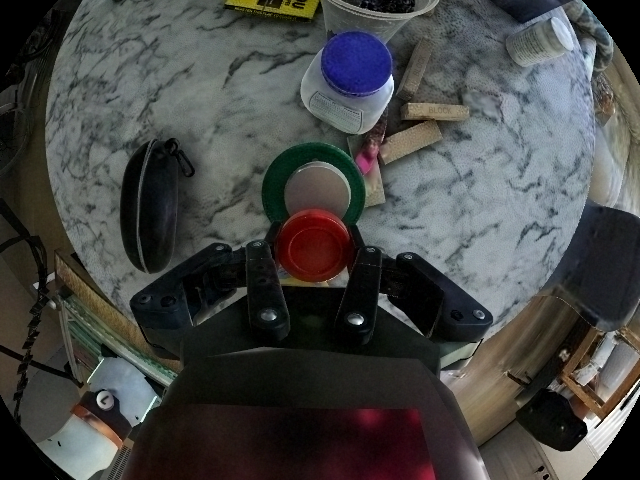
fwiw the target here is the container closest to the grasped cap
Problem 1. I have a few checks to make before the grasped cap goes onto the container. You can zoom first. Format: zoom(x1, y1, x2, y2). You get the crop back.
zoom(180, 120, 390, 330)
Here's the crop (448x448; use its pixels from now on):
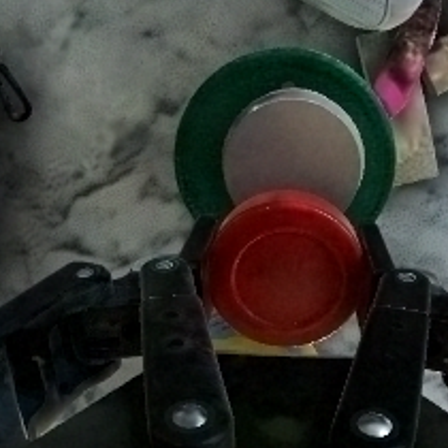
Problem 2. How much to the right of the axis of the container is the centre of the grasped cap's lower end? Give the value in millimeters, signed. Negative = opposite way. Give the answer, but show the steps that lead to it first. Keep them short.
Leading end at (286, 261), container at (292, 168)
Gap along the axis ≈ 2.3 mm
Pushed straight on, it lands at (286, 258)
Its miss has a component of 6.3 px to the left
Scale that way ≈ 3.44 px/mm
Offset = 6.3 / 3.44 = 1.8 mm
=> -1.8
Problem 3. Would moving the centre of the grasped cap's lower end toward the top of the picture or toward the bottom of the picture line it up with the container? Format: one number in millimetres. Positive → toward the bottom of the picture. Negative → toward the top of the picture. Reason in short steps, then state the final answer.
Leading end at (286, 261), container at (292, 168)
Gap along the axis ≈ 2.3 mm
Pushed straight on, it lands at (286, 258)
Its miss has a component of 90.4 px toward the bottom of the picture
Scale that way ≈ 3.34 px/mm
Offset = 90.4 / 3.34 = 27.1 mm
=> -27.1
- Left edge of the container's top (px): (222, 169)
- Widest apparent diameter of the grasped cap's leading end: 148 px
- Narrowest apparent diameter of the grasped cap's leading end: 135 px
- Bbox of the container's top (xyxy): [222, 99, 361, 234]
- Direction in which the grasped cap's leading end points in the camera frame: [0.00, -0.39, 0.92]
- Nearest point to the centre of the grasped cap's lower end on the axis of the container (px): (292, 169)
